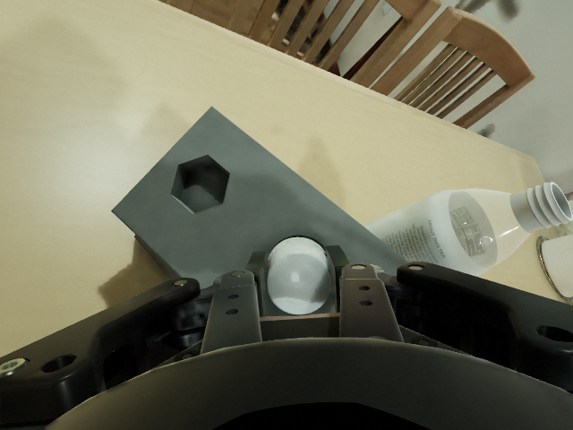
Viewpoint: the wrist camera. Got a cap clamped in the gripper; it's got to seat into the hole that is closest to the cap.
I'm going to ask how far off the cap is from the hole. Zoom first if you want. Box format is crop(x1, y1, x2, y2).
crop(240, 200, 380, 340)
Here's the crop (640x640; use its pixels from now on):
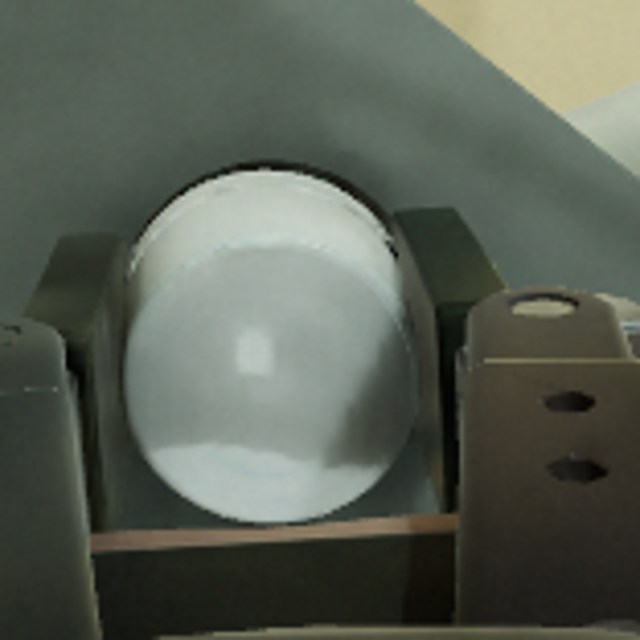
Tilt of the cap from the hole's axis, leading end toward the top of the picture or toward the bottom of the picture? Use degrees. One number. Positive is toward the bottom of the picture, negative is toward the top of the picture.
-19
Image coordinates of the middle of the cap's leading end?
[265, 311]
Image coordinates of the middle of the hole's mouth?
[270, 313]
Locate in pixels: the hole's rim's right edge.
[427, 313]
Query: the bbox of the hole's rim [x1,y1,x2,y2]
[115, 160, 426, 474]
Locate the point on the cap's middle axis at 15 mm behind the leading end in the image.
[268, 355]
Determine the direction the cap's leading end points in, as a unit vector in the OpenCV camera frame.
[0.02, -0.12, 0.99]
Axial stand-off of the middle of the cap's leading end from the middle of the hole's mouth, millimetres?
Can't tell exactly from nearly end-on: roughly 0 to 10 mm. A look from the side would settle it.
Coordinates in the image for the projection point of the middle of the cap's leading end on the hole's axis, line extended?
[269, 312]
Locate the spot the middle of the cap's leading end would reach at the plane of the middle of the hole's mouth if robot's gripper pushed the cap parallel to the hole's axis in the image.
[266, 312]
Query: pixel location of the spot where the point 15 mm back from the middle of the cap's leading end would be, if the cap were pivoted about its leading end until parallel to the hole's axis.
[263, 307]
